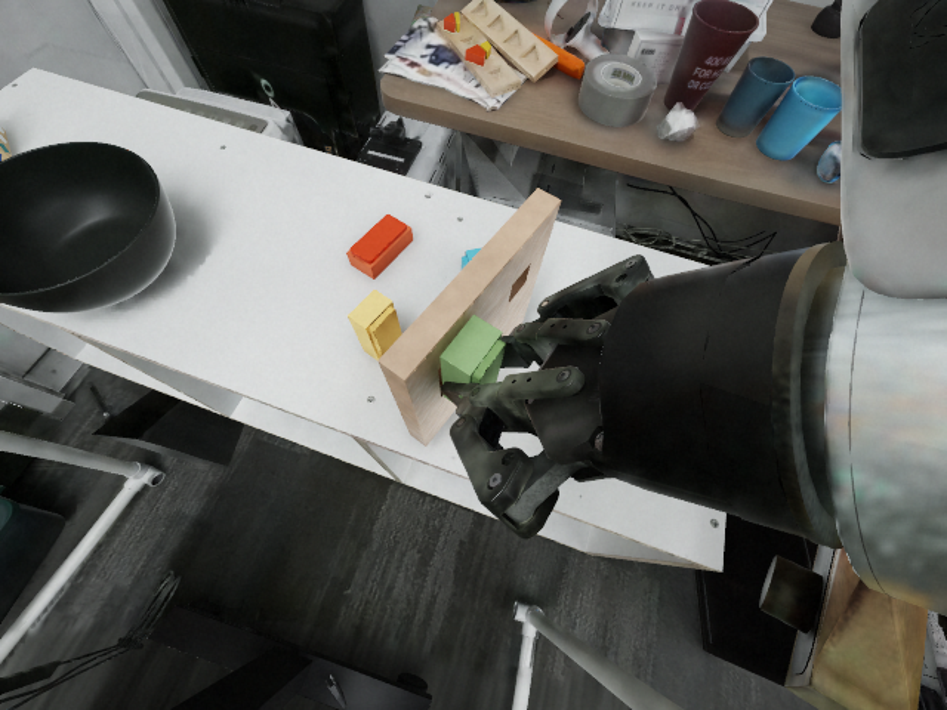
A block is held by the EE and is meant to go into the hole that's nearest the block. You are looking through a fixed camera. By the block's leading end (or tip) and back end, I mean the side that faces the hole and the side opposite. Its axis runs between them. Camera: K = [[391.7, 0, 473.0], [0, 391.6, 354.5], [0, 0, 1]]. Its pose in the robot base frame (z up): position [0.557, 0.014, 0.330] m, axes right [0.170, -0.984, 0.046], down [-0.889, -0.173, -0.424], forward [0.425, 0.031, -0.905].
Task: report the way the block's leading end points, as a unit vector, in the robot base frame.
[0.41, 0.91, -0.01]
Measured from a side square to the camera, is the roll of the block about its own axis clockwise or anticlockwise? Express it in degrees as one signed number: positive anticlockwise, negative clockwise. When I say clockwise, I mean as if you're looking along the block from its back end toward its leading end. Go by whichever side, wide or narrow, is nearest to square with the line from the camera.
-21
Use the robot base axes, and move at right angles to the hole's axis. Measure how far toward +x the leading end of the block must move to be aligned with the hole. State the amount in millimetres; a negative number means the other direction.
1
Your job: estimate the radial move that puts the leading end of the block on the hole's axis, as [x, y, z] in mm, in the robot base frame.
[0.6, -0.3, -6.2]
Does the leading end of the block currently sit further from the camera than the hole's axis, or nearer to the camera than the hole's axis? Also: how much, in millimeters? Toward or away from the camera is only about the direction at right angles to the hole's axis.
Hard to tell from this view: somewhere between 12 mm nearer and 4 mm further. A closer look or another angle would help.
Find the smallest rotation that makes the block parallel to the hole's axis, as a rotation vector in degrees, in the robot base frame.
[0, 0, -2]
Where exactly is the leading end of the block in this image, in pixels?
(457, 359)
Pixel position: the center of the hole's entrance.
(455, 361)
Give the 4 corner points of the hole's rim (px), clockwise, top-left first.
(473, 316), (469, 362), (440, 397), (437, 358)
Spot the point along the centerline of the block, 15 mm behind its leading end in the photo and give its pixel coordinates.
(477, 372)
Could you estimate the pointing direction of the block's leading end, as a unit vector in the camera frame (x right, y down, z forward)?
[-0.83, -0.52, 0.21]
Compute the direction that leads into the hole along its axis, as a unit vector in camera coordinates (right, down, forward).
[-0.81, -0.55, 0.21]
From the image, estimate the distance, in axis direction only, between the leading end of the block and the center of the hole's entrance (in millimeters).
2 mm
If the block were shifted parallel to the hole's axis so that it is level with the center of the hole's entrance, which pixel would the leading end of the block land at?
(454, 357)
